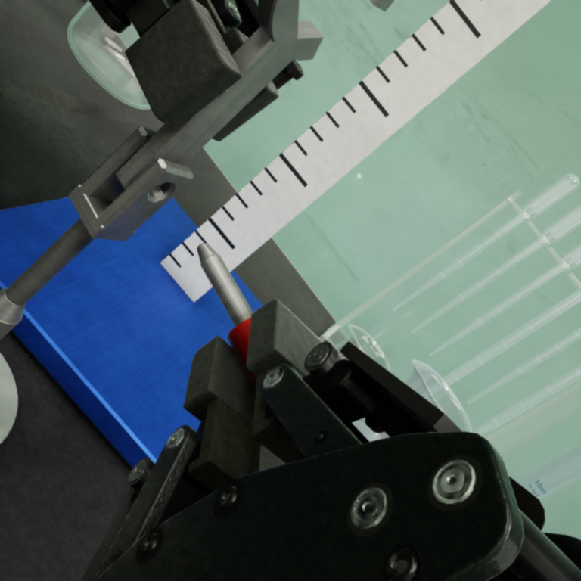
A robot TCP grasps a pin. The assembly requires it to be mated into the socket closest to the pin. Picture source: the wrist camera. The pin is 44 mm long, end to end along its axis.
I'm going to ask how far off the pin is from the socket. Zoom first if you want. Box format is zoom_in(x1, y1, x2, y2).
zoom_in(90, 150, 330, 390)
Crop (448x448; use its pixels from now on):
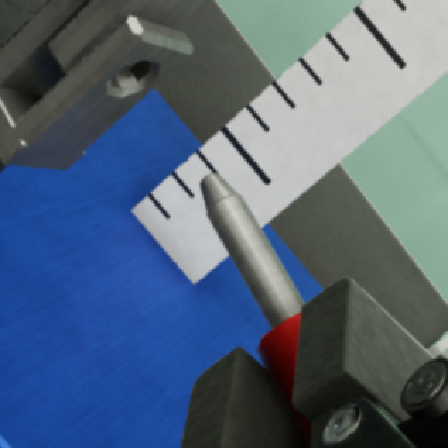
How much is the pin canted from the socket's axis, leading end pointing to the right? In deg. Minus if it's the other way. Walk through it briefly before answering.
Leading end at (208, 177)
20 mm back along its center line: (286, 313)
If it were straight, that would be at (288, 312)
The difference has a component of 1.6 px to the left
At about 8.37 px/mm, that's 1.6 / 8.37 = 0.2 mm
Its tail end leans asin(0.2 / 20) = 1° that way, so its leading end points to the right
Answer: 1
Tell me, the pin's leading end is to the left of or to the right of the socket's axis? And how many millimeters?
1.7 mm right
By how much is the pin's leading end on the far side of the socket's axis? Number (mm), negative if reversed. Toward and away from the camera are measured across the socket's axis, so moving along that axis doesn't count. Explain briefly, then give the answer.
Leading end at (208, 177), socket at (133, 78)
Gap along the axis ≈ 15.2 mm
Pushed straight in, it lands at (151, 81)
Its miss has a component of 11.4 px further from the camera
Scale that way ≈ 3.78 px/mm
Offset = 11.4 / 3.78 = 3.0 mm
Answer: 3.0
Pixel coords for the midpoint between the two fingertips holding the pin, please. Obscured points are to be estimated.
(323, 365)
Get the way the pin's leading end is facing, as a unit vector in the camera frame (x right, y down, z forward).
[-0.50, -0.83, 0.22]
